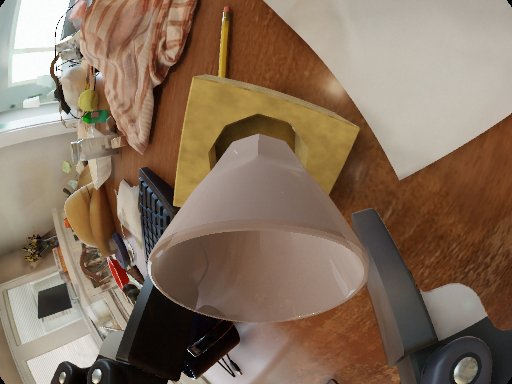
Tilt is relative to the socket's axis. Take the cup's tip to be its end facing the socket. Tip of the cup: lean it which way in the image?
Left

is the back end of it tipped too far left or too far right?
left

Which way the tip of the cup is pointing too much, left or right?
It points too much to the right.

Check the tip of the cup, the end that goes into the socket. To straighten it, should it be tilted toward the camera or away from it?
Away from it

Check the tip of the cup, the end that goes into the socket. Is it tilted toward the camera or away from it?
Toward the camera

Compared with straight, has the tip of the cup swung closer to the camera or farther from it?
closer
